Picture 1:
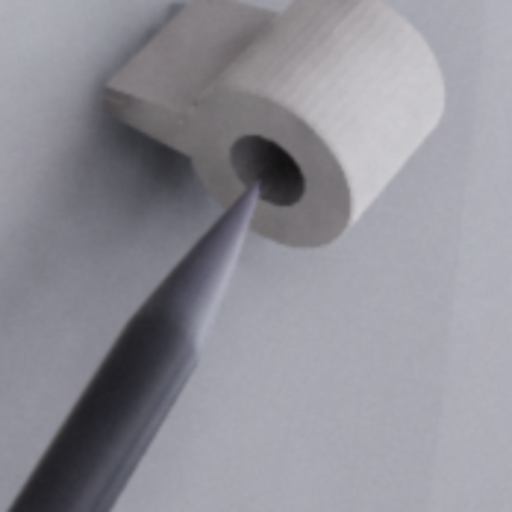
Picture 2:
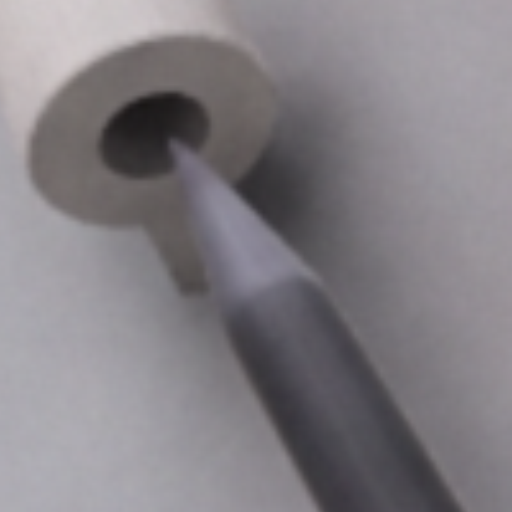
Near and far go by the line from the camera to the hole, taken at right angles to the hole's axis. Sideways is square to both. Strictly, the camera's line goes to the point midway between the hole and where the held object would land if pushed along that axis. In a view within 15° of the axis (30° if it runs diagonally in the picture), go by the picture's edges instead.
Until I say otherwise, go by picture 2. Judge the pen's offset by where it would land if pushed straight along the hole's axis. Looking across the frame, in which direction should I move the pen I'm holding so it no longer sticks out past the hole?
To the left.

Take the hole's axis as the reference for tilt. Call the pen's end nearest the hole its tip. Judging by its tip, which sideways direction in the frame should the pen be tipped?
Right

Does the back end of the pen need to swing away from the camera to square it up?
Yes

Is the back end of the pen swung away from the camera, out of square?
No

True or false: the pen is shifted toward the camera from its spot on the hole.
False

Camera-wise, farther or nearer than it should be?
Farther

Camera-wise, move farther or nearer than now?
Nearer
